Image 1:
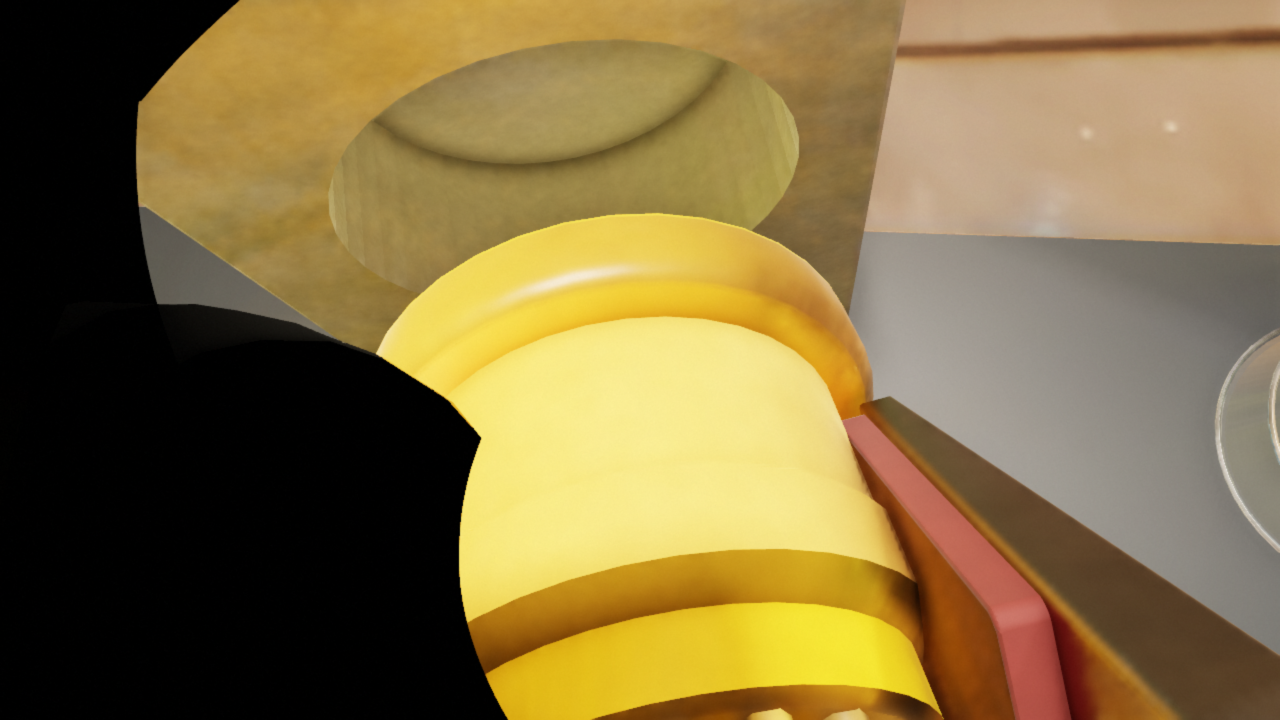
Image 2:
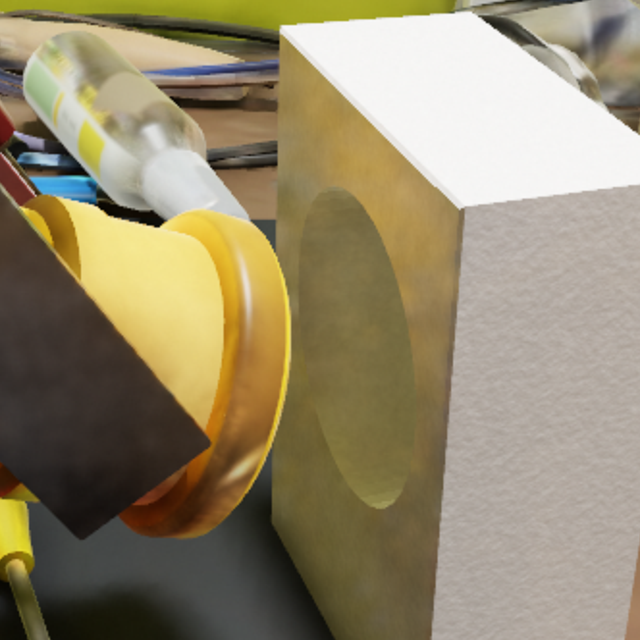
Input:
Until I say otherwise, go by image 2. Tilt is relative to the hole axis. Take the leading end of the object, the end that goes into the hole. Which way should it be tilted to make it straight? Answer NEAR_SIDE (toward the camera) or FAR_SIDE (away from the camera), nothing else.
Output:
NEAR_SIDE
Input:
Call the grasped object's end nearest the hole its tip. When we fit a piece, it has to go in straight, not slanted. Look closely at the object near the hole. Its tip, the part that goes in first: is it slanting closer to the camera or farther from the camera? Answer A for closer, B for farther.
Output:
B
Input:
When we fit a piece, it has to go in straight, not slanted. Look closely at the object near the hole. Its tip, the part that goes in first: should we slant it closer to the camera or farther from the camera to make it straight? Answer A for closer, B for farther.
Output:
A
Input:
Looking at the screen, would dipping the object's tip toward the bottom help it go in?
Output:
No
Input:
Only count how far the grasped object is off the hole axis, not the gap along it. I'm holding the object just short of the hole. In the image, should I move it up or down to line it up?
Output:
up
